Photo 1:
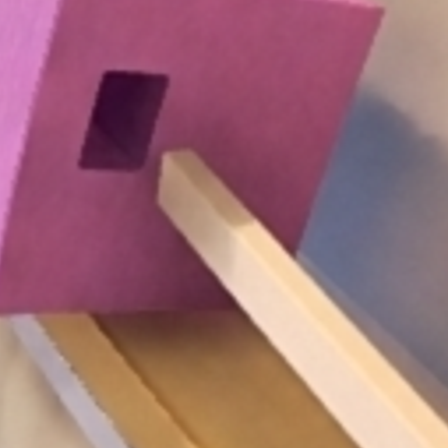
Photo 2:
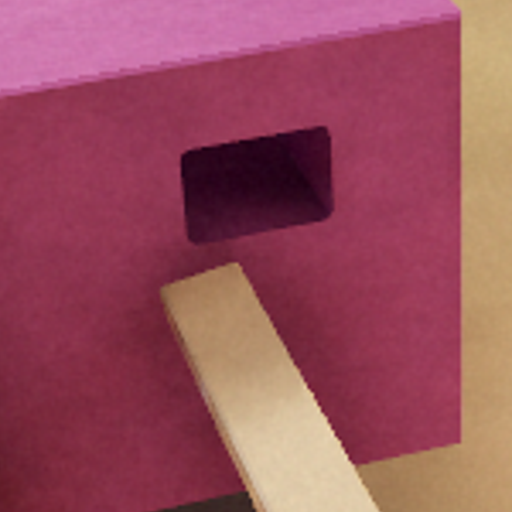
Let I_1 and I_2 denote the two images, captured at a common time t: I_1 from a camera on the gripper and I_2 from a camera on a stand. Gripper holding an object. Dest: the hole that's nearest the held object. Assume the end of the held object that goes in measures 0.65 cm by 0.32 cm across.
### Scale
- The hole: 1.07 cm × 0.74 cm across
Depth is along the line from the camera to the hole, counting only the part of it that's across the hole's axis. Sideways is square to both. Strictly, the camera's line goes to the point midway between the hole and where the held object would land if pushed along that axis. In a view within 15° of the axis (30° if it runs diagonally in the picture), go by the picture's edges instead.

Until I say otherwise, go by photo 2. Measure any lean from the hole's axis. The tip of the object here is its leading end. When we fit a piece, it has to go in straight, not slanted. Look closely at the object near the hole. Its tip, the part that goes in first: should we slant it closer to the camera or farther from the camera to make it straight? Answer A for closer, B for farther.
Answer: A

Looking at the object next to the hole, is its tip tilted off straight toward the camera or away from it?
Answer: Its tip is tilted off away from the camera.

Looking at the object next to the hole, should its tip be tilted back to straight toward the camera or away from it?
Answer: Its tip should be tilted back toward the camera.

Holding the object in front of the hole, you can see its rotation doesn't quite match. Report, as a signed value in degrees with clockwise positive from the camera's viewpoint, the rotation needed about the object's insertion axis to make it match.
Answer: +9 degrees

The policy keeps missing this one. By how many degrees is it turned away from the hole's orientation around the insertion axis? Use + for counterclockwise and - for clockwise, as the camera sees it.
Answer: 9°

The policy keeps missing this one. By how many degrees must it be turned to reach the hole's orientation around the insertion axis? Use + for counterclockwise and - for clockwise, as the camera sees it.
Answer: -9°

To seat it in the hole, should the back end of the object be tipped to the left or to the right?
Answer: left

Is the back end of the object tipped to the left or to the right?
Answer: right

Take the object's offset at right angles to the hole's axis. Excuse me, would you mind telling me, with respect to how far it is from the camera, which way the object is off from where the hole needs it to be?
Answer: Too far from the camera

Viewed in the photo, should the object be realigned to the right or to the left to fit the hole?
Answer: Right
